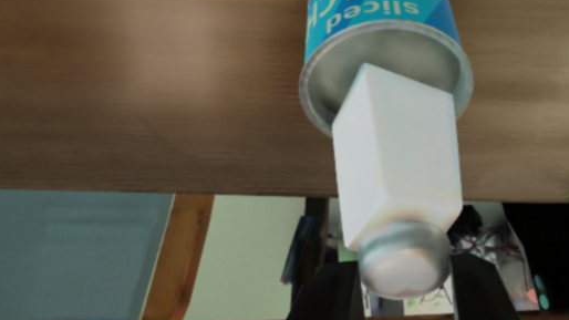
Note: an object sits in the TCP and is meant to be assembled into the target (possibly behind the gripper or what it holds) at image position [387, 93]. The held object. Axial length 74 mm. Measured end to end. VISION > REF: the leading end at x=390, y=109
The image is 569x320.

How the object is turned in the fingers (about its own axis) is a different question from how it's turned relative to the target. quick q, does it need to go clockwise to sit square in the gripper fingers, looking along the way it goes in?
no
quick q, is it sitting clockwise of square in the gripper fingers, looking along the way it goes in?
yes
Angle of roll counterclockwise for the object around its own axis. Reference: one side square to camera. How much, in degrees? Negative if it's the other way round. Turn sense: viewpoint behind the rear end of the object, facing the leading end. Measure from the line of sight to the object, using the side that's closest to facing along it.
-32
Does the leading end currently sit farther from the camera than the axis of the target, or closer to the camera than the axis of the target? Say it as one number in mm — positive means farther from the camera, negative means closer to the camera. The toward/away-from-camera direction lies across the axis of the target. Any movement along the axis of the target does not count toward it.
3.8
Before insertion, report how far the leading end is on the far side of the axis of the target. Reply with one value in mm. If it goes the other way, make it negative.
3.8
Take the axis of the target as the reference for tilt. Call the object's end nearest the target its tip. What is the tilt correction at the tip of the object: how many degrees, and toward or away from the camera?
6° toward the camera
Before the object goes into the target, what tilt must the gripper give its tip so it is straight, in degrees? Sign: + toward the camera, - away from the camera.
+6°
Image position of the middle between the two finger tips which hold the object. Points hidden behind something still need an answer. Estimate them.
x=406, y=281
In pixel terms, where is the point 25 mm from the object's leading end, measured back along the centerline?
x=395, y=155
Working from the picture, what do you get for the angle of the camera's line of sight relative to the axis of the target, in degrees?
44
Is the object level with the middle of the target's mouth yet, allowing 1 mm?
No
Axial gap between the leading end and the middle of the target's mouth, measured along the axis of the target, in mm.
5.3 mm
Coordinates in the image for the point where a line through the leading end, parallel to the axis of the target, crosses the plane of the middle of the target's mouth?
x=389, y=100
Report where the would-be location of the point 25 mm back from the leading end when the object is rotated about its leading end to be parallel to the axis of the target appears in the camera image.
x=395, y=160
